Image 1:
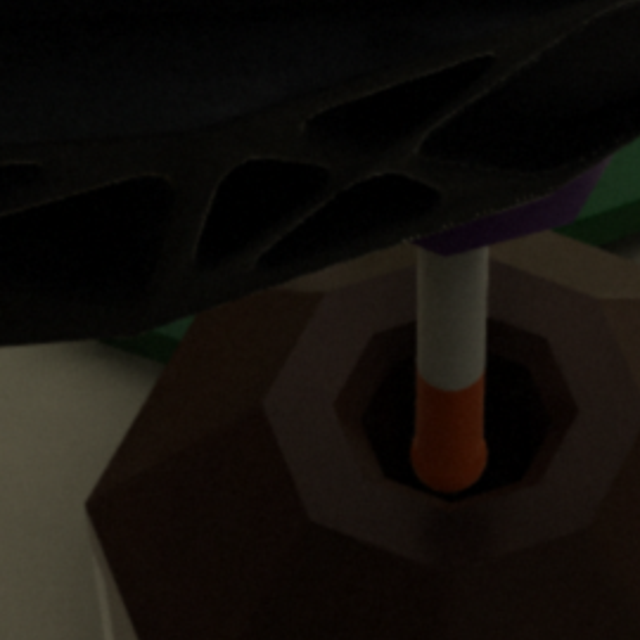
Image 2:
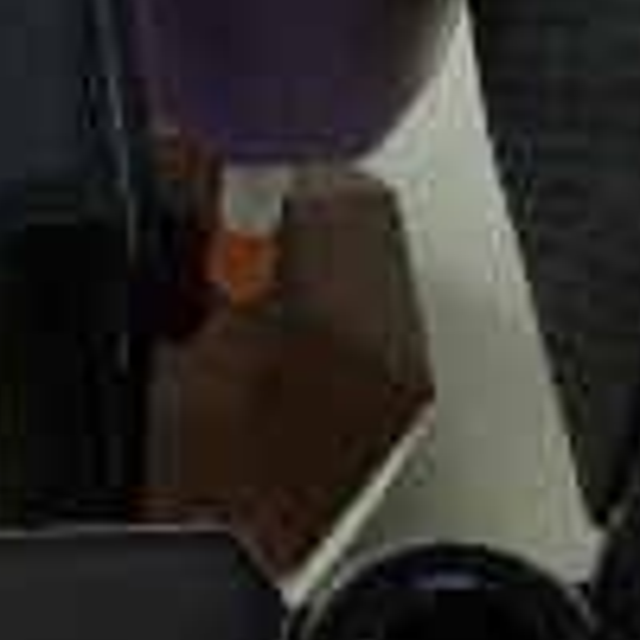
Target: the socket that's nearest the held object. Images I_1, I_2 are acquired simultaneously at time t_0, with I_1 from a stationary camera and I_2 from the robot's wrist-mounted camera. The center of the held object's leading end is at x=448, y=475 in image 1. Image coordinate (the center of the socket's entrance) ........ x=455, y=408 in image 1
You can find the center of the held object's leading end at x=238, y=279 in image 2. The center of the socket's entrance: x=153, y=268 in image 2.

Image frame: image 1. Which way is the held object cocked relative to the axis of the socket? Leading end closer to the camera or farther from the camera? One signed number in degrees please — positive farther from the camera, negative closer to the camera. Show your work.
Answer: Leading end at x=448, y=475
20 mm back along its center line: x=452, y=284
If it were straight, that would be at x=436, y=286
The difference has a component of 2.1 px farther from the camera
At about 14.29 px/mm, that's 2.1 / 14.29 = 0.1 mm
Its back end leans asin(0.1 / 20) = 0° that way
Answer: 0

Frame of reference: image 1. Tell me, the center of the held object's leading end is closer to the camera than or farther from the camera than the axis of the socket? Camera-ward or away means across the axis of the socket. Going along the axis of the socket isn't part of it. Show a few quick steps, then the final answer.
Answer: Image 1: leading end at x=448, y=475, socket at x=455, y=408
Image 2: leading end at x=238, y=279, socket at x=153, y=268
Let g be the gap along the axis, d the offset away from image 1's camera, and s the offset to the right in image 1
s ≈ -0.7 mm
In image 1 it looks -4.0 mm out along the axis: 0.55 g + 0.83 d = -4.0
In image 2 it looks 6.3 mm across the axis (right is positive): -0.99 d + 0.1 s = 6.3
Solving: g = 2.4 mm, d = -6.4 mm
Answer: closer

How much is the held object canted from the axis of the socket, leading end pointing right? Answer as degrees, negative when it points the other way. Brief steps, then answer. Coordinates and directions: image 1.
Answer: Leading end at x=448, y=475
20 mm back along its center line: x=452, y=284
If it were straight, that would be at x=436, y=286
The difference has a component of 16.1 px right
At about 17.33 px/mm, that's 16.1 / 17.33 = 0.9 mm
Its back end leans asin(0.9 / 20) = 3° that way, so its leading end points left
Answer: -3

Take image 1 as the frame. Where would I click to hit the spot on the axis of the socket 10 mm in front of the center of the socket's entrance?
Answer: x=450, y=316

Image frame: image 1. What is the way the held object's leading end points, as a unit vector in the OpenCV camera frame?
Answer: [-0.05, 0.51, 0.86]

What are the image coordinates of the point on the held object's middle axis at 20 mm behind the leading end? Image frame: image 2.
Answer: x=259, y=155

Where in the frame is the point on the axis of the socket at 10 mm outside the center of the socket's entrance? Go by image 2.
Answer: x=157, y=217

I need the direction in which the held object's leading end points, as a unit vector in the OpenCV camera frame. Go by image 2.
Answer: [-0.02, 0.58, 0.81]

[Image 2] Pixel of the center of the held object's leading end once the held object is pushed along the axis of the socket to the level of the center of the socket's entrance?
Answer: x=236, y=291

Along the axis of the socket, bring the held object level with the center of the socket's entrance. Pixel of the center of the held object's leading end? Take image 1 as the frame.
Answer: x=449, y=497
